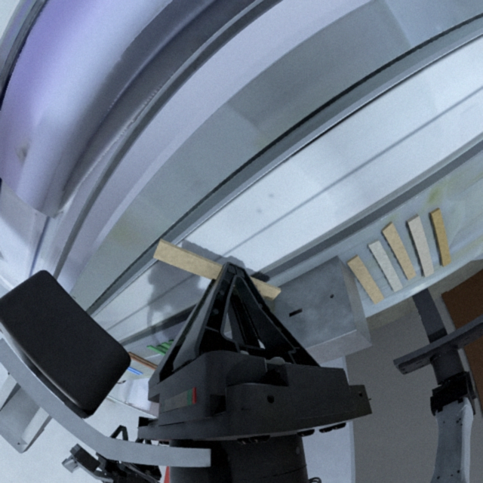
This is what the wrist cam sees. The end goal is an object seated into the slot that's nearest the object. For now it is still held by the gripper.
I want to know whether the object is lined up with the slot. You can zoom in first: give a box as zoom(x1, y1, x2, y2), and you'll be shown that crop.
zoom(230, 250, 330, 350)
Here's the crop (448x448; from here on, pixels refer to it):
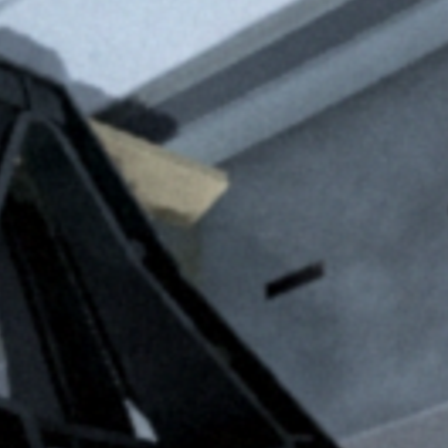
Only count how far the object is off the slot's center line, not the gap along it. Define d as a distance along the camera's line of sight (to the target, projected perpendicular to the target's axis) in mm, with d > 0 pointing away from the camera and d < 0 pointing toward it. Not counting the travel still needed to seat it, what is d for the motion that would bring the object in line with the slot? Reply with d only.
8
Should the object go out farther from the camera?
Yes
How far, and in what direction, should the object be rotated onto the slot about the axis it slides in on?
10 degrees clockwise
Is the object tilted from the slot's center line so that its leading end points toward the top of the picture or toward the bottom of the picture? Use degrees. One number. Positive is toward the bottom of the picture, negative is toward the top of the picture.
-15
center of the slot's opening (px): (294, 280)
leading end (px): (208, 201)
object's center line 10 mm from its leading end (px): (160, 184)
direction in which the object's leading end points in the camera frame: [0.83, 0.38, 0.41]
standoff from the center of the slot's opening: 35 mm
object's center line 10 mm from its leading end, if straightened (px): (170, 171)
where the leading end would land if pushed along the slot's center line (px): (325, 291)
